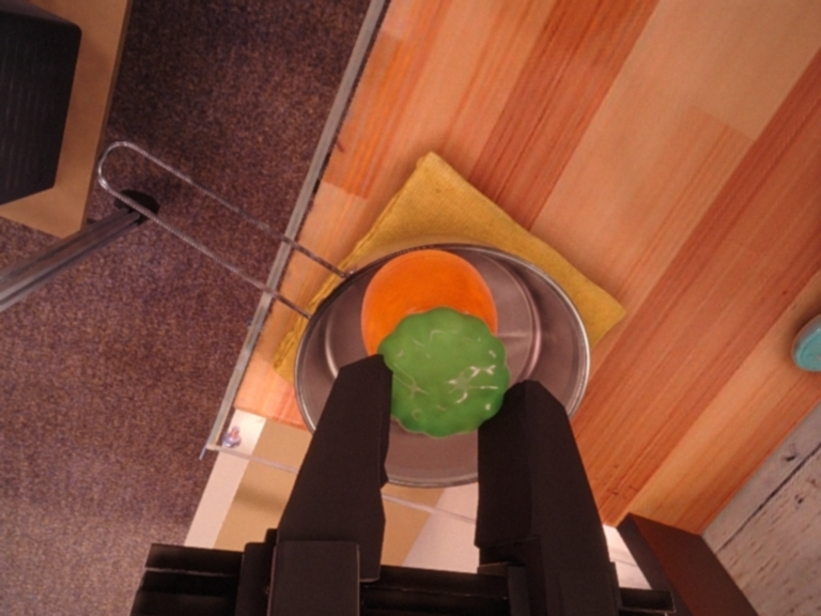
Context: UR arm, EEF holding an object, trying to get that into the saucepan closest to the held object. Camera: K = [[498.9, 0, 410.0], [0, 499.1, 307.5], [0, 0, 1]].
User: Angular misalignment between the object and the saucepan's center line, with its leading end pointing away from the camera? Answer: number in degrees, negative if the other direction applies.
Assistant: 3

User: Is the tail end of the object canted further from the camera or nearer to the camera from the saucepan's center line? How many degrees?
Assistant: Nearer, 3 degrees

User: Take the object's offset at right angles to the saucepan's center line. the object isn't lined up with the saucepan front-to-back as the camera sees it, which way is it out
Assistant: forward, toward the camera

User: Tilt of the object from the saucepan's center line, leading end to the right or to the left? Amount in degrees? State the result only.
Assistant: Right, 1 degree

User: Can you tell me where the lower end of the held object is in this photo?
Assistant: (426, 311)

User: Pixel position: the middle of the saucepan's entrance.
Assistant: (443, 382)

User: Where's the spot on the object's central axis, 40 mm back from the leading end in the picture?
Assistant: (441, 381)

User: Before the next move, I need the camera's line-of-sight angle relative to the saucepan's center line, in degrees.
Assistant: 34 degrees

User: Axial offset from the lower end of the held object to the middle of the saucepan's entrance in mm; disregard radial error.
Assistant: 7.9 mm

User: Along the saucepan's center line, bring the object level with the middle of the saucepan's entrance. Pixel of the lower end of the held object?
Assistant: (424, 300)

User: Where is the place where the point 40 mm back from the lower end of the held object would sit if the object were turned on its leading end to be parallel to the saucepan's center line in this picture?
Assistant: (444, 388)

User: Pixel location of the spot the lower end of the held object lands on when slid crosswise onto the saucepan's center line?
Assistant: (446, 395)
